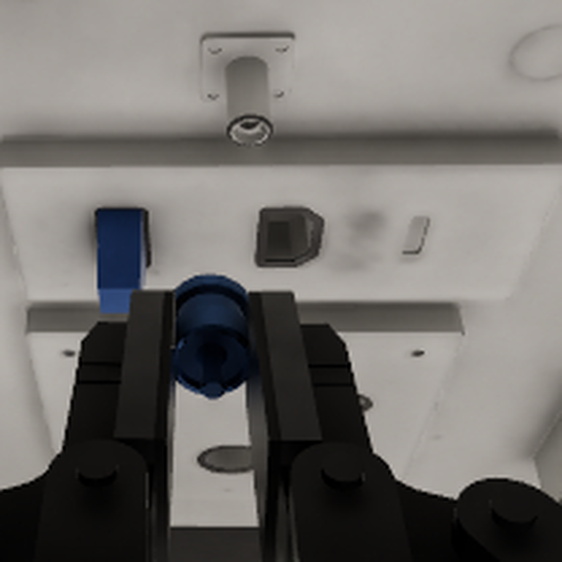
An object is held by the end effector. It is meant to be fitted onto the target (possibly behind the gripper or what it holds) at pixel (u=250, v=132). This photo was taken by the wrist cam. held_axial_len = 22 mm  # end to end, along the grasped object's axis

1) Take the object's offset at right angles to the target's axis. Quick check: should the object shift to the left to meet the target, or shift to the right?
It should shift to the right.
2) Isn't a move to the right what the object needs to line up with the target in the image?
Yes
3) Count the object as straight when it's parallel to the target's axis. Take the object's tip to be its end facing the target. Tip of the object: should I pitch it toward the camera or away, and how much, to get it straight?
Toward, 26°
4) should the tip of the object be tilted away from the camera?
no
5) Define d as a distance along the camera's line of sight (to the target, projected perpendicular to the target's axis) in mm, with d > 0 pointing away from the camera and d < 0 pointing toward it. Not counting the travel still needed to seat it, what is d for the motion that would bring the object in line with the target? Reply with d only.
-4.6
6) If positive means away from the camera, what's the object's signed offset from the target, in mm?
+4.6 mm
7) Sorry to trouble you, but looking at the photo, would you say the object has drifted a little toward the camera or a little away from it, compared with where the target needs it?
away
